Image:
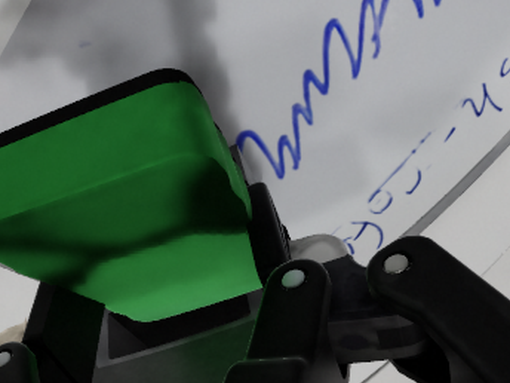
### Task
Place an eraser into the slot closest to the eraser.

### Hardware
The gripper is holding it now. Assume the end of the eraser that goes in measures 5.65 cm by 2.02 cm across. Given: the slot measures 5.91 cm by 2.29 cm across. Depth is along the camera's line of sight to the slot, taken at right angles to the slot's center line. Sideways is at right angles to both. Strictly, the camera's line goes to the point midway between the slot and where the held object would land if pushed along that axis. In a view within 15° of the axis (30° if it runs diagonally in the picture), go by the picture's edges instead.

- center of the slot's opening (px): (173, 315)
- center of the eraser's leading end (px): (208, 278)
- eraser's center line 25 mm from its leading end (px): (187, 261)
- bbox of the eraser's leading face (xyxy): [141, 231, 281, 322]
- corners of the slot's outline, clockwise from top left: (107, 312), (240, 265), (251, 314), (108, 360)
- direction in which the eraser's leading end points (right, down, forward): [0.28, 0.54, 0.80]
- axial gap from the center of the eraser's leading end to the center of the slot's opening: 9.9 mm
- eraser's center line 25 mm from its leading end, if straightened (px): (177, 240)
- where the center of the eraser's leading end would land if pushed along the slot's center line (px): (219, 291)
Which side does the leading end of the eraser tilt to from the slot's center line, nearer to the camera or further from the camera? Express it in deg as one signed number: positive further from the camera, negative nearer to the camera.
20
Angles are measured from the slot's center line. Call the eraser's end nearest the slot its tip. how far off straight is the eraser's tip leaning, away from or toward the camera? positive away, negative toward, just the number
+20°
